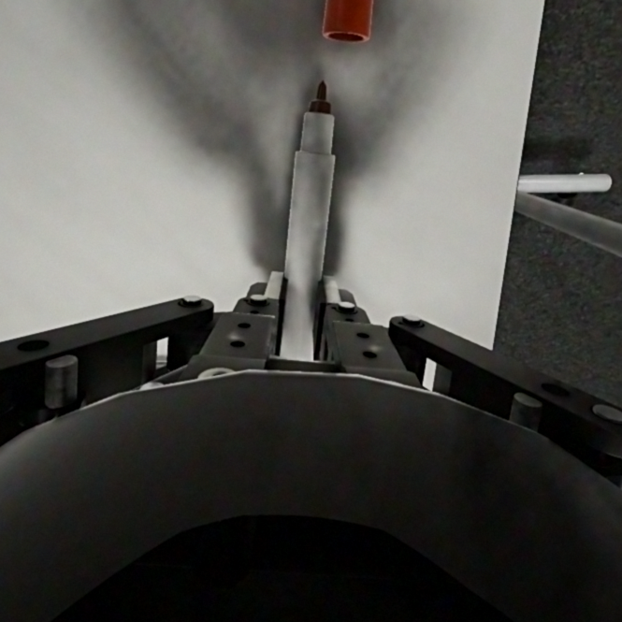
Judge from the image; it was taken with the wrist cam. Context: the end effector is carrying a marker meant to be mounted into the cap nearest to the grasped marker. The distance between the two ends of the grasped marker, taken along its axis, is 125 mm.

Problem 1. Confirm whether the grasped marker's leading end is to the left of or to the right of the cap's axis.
left

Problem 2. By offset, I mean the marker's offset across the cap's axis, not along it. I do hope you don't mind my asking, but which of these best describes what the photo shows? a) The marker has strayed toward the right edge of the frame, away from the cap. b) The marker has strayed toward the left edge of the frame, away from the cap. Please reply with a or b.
b

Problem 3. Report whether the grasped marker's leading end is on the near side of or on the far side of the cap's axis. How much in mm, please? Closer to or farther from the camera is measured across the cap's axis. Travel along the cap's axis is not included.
1 mm to the far side

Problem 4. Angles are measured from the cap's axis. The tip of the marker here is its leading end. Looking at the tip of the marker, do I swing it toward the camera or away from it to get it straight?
Toward

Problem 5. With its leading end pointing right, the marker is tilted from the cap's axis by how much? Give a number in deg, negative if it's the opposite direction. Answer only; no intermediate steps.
1

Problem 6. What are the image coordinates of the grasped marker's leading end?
(323, 79)

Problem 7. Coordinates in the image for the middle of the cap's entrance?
(345, 37)

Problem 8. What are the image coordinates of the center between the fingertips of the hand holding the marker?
(300, 295)

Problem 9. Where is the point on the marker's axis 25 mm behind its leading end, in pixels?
(315, 150)

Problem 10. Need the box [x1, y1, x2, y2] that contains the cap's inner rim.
[328, 33, 363, 41]

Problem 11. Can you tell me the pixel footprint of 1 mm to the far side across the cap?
0.6

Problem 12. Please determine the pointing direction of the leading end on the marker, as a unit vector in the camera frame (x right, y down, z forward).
[0.10, -0.97, -0.21]

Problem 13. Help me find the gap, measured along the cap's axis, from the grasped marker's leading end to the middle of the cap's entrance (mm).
14

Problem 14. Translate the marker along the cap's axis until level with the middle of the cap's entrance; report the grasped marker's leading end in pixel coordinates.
(327, 36)

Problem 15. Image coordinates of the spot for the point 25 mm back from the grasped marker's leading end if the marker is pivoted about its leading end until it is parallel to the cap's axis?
(316, 150)
